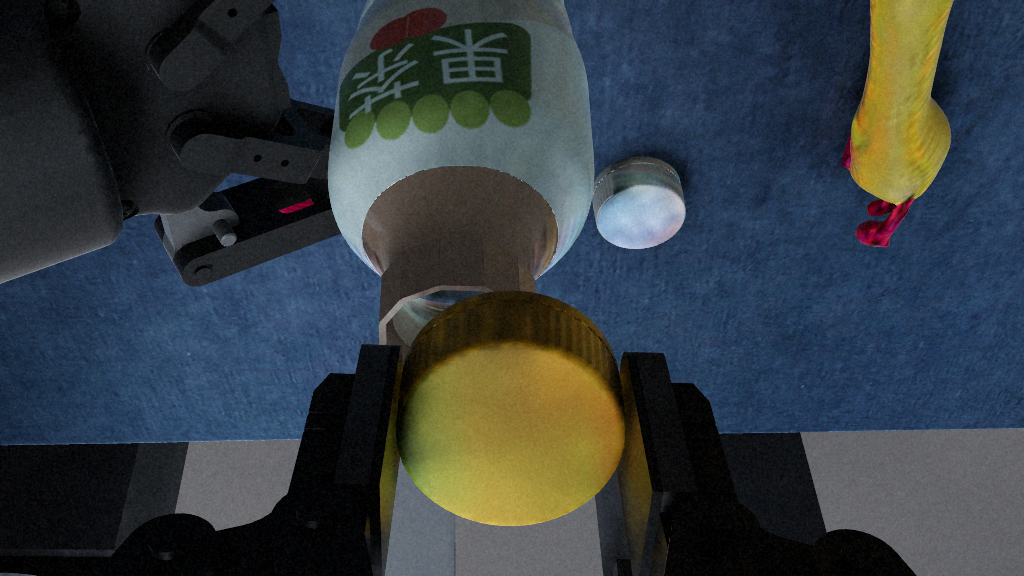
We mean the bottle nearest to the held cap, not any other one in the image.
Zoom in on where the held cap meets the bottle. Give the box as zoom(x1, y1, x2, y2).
zoom(240, 0, 800, 560)
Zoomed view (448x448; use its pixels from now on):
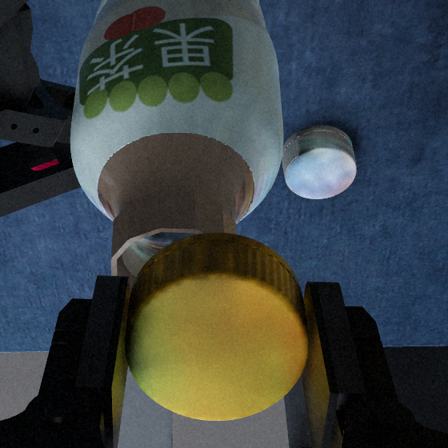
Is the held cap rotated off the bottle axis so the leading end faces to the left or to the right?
Right
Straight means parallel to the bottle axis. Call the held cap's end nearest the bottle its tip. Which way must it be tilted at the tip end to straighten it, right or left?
left
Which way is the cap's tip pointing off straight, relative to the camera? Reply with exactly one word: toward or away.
away
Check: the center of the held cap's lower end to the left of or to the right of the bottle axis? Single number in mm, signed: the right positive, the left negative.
9.9
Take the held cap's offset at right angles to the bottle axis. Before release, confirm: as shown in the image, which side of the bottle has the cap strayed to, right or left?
Right
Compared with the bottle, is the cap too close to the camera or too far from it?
Too close
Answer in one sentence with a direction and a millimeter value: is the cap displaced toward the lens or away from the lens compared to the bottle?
It is displaced 17.2 mm toward the lens.
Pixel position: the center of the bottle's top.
(174, 271)
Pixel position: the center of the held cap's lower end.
(216, 307)
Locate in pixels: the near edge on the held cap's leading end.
(216, 231)
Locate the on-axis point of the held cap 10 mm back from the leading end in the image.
(216, 333)
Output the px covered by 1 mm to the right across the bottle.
3.8
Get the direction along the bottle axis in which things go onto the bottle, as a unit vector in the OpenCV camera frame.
[-0.04, -0.74, 0.67]
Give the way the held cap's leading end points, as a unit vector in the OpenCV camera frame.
[-0.01, -0.47, 0.88]
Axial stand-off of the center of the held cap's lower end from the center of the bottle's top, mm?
25.1 mm
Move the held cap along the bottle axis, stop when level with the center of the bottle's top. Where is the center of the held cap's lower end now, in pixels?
(212, 225)
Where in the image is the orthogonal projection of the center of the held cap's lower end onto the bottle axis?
(175, 351)
